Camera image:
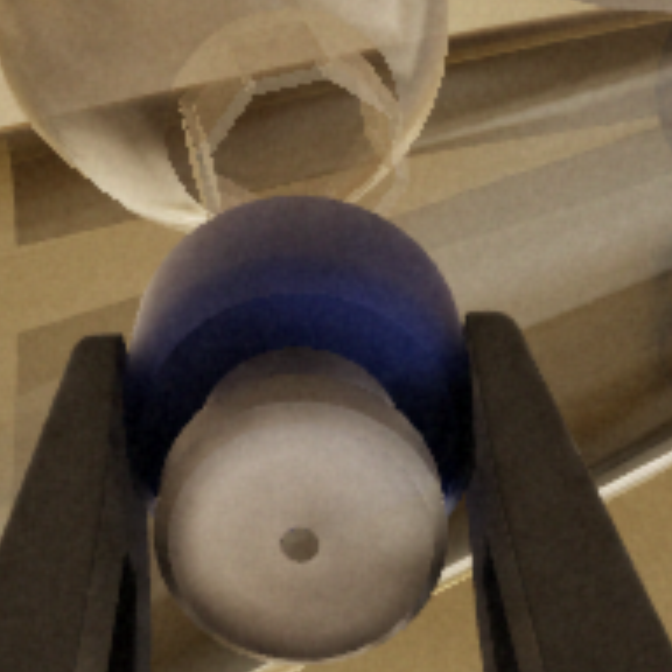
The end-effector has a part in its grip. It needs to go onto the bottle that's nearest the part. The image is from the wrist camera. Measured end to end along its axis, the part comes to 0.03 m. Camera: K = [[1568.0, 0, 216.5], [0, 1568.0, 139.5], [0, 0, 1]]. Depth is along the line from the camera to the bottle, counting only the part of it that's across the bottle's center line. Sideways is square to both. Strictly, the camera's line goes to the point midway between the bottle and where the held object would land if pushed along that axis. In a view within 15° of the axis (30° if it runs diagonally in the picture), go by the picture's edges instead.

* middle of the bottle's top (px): (305,167)
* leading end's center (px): (297,352)
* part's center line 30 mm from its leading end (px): (300,544)
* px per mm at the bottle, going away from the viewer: 9.4
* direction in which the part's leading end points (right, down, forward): [0.04, -0.27, 0.96]
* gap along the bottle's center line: 26.1 mm
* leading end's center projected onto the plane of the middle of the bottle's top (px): (243,210)
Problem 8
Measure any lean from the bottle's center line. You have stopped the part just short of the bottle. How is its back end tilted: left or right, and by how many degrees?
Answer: Left, 7.3°
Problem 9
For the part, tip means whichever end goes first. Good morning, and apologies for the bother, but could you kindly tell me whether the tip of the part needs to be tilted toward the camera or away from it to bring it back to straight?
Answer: Toward
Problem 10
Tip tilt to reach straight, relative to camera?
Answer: 11.6° toward the camera.
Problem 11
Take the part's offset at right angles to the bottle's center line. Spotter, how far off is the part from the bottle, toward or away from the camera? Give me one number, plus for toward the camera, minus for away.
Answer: -1.6 mm
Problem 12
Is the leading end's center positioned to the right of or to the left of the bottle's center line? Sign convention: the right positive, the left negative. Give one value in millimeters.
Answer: -7.0
